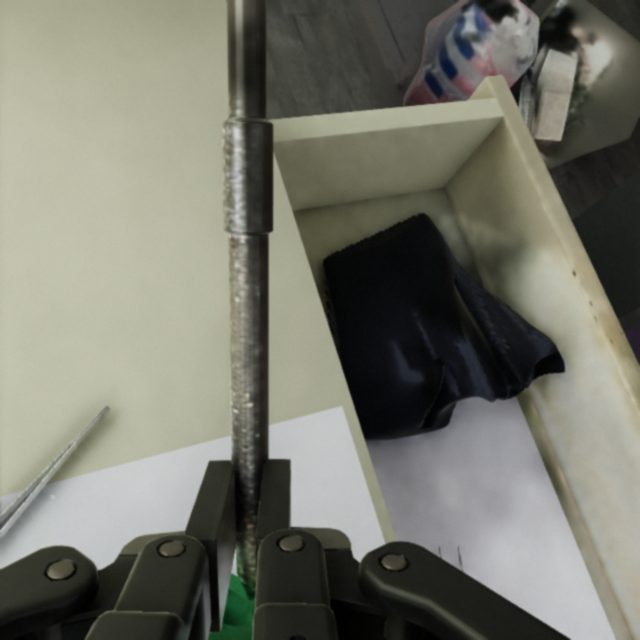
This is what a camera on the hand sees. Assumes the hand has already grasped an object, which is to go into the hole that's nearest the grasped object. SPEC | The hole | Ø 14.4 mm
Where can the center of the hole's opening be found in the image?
(226, 605)

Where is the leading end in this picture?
(251, 599)

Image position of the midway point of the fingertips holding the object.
(251, 495)

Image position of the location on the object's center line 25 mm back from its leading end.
(250, 513)

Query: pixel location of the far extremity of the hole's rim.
(233, 591)

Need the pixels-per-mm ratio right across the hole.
3.9

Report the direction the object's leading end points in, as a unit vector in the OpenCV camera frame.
[-0.02, 0.97, 0.22]

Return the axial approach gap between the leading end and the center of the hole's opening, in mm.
1.1

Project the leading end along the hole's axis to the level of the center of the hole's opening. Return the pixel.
(249, 602)

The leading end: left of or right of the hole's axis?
Right

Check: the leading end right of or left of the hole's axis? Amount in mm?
5.0 mm right

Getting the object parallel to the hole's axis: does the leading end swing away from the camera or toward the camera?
Toward

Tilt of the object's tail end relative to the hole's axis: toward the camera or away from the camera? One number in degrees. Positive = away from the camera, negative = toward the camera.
-10

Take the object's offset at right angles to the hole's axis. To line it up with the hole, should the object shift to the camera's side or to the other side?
the camera's side

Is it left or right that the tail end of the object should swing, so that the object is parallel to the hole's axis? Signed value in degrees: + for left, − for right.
-24
